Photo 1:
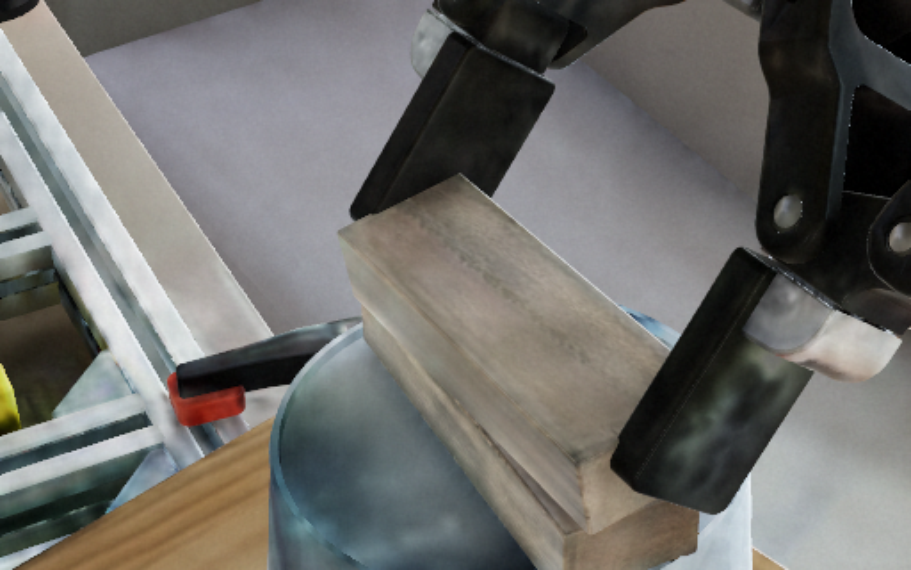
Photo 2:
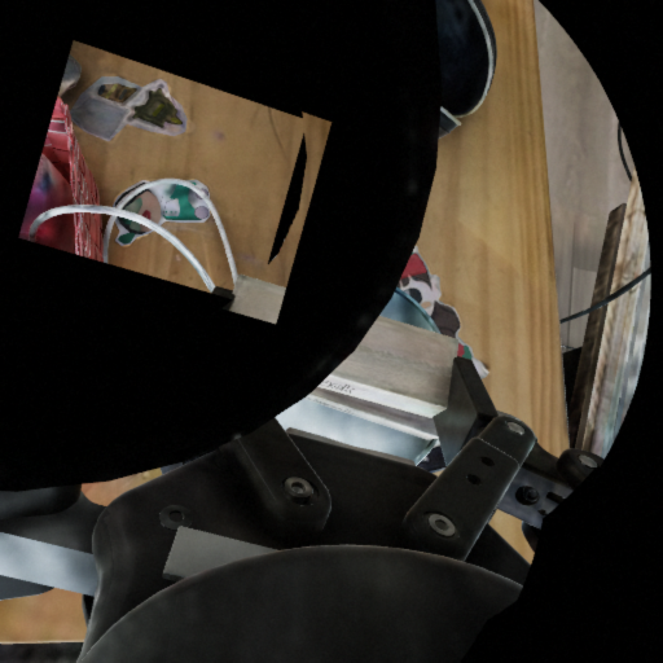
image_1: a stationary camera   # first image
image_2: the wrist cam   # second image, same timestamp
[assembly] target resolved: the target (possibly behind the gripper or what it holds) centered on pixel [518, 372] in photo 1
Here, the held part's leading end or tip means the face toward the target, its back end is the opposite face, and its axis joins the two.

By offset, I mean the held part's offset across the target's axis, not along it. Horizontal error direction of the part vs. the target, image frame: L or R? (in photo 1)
R
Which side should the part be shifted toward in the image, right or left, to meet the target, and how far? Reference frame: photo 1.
Left, 1 mm
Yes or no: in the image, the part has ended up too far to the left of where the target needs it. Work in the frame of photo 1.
No
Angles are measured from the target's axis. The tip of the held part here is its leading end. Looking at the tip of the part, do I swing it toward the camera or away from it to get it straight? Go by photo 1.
Toward
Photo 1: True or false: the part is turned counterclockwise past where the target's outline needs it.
True
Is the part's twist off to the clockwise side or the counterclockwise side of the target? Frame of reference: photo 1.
counterclockwise
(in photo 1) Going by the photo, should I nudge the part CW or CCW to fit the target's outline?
Nudge it 4° CW.
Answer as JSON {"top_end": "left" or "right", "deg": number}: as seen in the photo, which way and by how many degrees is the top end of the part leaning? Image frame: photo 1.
{"top_end": "left", "deg": 9}
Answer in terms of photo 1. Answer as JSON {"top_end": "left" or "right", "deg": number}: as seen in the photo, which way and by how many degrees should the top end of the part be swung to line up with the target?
{"top_end": "right", "deg": 9}
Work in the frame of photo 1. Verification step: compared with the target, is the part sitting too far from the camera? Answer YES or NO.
NO
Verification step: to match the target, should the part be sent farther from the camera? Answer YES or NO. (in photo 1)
YES
